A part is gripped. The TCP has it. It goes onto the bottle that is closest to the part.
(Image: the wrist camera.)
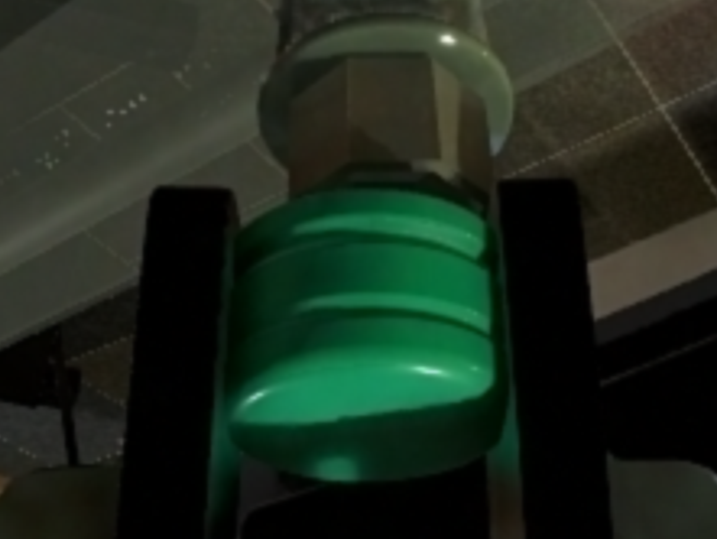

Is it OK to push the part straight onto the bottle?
No. Tilt the part's rear end 5° toward the camera, pivoting on its leading end. Shift the part 2.5 mm right. Then guide it straight on.
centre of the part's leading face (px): [366, 267]
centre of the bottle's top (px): [391, 229]
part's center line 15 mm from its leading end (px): [368, 416]
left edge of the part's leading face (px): [226, 270]
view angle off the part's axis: 58°
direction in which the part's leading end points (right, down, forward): [0.01, -0.75, 0.66]
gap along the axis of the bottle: 4.1 mm
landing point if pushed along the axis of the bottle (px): [365, 232]
